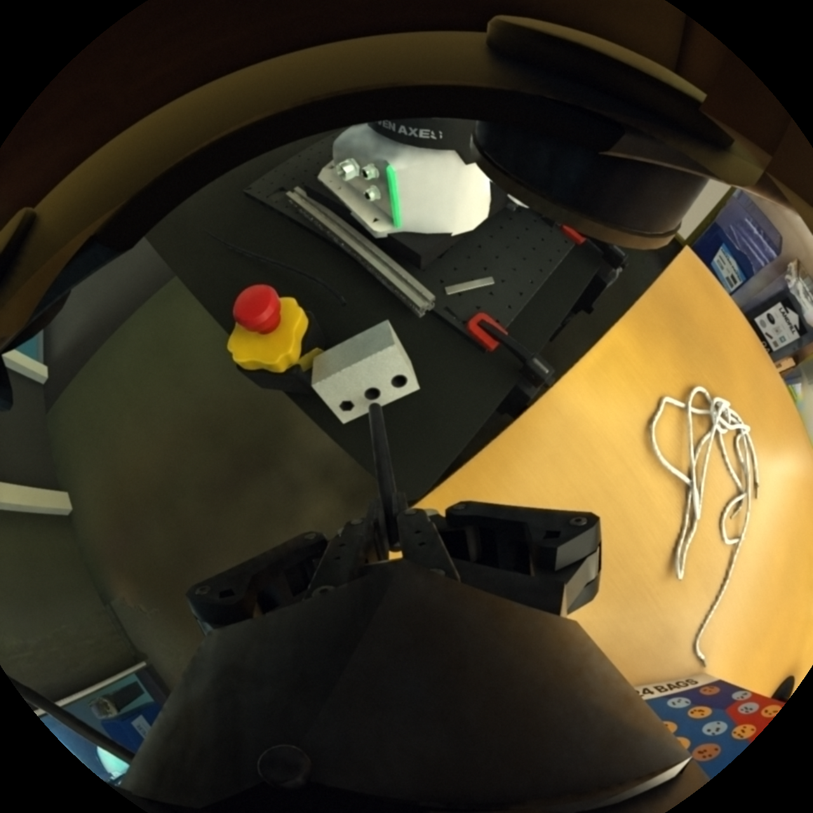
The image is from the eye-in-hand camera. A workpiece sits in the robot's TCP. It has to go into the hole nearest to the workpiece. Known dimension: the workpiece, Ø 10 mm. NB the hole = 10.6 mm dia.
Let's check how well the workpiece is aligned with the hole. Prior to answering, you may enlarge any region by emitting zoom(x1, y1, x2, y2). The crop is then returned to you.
zoom(340, 370, 440, 470)
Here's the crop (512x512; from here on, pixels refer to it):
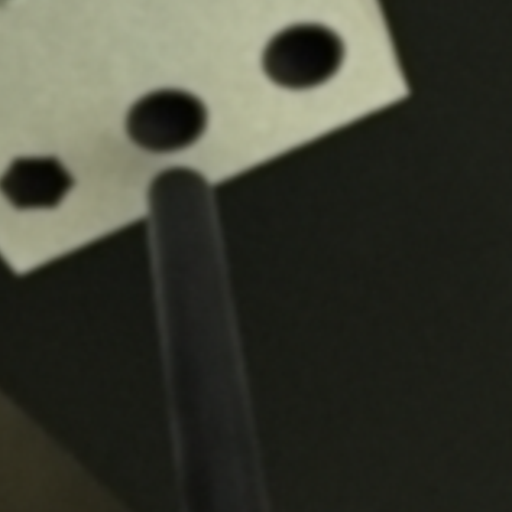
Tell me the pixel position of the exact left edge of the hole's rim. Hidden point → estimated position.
(132, 126)
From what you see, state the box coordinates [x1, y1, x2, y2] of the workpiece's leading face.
[147, 160, 208, 211]
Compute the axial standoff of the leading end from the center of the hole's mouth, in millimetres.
10.7 mm
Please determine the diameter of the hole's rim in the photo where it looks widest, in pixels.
69 px
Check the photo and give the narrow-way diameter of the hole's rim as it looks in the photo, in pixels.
54 px
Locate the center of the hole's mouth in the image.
(166, 120)
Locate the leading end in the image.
(177, 185)
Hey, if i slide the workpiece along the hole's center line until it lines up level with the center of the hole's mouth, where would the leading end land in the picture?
(170, 139)
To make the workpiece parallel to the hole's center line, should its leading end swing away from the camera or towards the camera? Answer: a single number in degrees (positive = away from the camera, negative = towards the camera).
-7
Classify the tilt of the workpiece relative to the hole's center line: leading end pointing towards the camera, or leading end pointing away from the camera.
away
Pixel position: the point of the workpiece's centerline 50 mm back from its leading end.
(210, 412)
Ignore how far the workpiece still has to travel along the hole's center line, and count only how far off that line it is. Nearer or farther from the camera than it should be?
farther
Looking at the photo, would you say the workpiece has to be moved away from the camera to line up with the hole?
No
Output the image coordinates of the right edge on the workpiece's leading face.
(208, 181)
